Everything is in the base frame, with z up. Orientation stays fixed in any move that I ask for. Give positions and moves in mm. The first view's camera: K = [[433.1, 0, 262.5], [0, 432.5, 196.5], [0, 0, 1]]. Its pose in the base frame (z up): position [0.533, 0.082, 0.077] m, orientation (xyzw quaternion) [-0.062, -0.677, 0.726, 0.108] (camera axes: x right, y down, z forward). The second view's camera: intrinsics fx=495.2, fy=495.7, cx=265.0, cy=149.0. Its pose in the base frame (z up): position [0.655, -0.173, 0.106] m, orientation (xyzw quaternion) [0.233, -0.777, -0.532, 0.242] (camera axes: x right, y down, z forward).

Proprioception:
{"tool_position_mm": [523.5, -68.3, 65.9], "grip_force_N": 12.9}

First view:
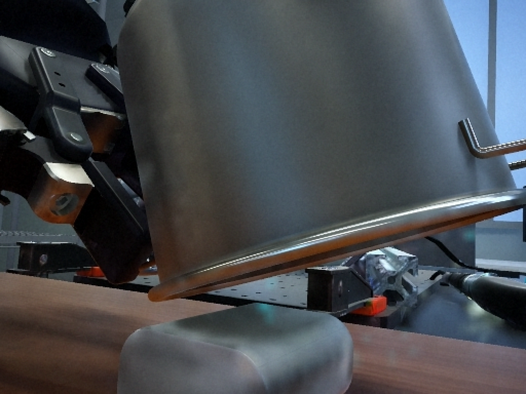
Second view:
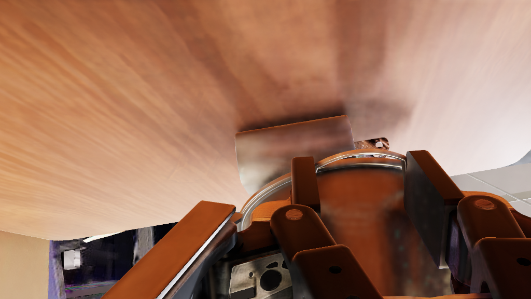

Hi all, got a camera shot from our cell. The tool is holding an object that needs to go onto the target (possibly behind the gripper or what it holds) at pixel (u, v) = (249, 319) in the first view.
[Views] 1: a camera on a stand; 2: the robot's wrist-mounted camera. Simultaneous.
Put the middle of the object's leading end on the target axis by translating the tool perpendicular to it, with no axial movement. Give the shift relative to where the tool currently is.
[22.4, 1.5, 0.0]

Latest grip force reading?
12.9 N

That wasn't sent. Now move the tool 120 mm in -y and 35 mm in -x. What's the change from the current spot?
[-35.0, -120.0, 0.0]
